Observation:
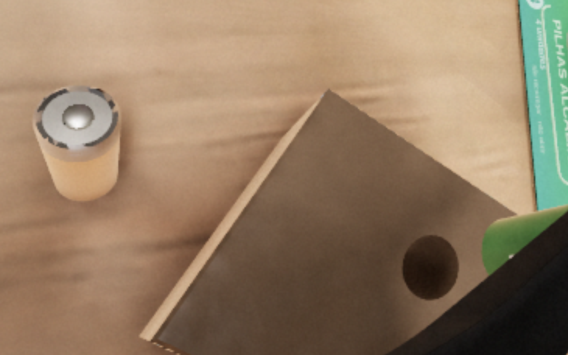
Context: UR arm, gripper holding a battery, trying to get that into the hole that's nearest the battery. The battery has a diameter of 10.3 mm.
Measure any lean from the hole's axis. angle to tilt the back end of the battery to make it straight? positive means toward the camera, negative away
+12.5°
